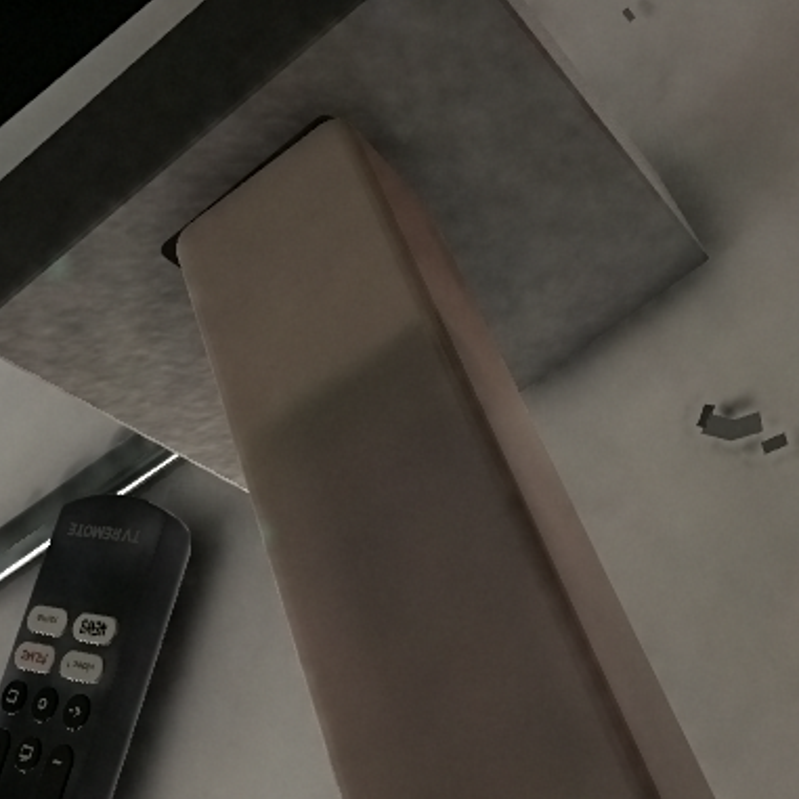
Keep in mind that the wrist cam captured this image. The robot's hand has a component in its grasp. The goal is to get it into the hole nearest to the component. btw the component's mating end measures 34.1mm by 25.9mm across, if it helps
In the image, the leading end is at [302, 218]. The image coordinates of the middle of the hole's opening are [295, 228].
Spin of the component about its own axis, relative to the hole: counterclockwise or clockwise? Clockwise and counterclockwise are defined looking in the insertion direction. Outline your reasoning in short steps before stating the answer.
Across its leading end, its midline runs from [225, 275] to [382, 159]
Matched to the hole, that would run from [228, 278] to [379, 156]
So it's rolled about 3° clockwise
=> clockwise

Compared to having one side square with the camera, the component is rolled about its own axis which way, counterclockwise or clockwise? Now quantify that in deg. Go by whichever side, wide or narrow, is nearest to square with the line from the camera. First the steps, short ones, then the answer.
Across its leading end, its midline runs from [225, 275] to [382, 159]
Square to the camera, that would run from [206, 252] to [397, 185]
So it's rolled about 21° counterclockwise
=> counterclockwise, 21 degrees

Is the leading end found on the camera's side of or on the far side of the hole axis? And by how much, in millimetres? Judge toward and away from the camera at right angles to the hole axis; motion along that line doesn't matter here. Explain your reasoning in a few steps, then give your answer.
Leading end at [302, 218], hole at [295, 228]
Gap along the axis ≈ 4.0 mm
Pushed straight in, it lands at [296, 202]
Its miss has a component of 24.1 px towards the camera
Scale that way ≈ 4.75 px/mm
Offset = 24.1 / 4.75 = 5.1 mm
=> camera's side, 5.1 mm

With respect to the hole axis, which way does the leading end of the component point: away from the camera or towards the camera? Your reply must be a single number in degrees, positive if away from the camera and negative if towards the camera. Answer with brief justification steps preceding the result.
Leading end at [302, 218]
50 mm back along its center line: [387, 446]
If it were straight, that would be at [389, 451]
The difference has a component of 5.7 px towards the camera
At about 4.44 px/mm, that's 5.7 / 4.44 = 1.3 mm
Its rear end leans asin(1.3 / 50) = 1° that way, so its leading end points away from the camera
=> 1

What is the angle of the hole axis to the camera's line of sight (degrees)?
42 degrees

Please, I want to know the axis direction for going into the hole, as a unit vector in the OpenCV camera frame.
[-0.33, -0.77, 0.55]

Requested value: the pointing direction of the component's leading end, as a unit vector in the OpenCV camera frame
[-0.32, -0.76, 0.57]
